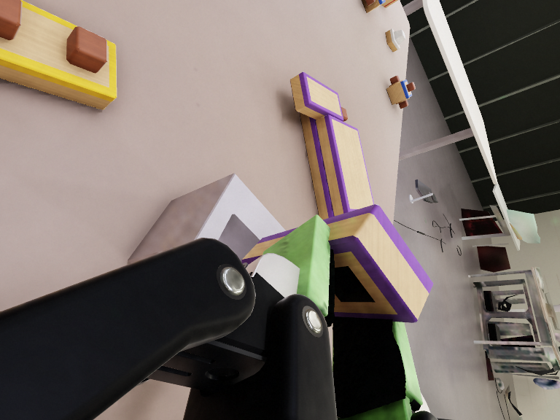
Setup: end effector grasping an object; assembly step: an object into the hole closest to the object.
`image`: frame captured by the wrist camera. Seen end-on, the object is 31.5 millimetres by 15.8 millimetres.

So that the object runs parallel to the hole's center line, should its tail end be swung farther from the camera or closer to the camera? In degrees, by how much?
16° farther
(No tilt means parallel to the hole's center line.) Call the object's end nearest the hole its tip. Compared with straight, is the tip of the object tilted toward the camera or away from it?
The tip is tilted 16° away from the camera.
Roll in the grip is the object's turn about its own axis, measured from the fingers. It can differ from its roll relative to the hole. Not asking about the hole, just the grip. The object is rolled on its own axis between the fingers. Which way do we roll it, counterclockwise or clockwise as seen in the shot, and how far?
Counterclockwise, 8°
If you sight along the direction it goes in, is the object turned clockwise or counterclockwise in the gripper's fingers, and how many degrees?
Clockwise, 8 degrees
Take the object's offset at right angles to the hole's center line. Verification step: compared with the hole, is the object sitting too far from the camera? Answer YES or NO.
NO
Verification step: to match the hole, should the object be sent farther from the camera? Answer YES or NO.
YES
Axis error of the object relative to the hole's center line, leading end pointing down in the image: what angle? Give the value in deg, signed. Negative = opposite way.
0
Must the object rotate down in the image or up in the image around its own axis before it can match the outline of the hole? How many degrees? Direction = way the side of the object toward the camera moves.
13° down
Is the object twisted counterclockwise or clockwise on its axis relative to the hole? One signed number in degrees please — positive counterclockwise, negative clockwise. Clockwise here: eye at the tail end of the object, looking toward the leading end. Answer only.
-13
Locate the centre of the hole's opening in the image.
(249, 250)
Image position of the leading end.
(273, 276)
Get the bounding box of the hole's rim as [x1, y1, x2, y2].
[216, 212, 276, 288]
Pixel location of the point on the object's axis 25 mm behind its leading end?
(310, 272)
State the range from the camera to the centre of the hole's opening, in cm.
15.4 cm
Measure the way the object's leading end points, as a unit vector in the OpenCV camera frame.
[-0.56, 0.22, 0.80]
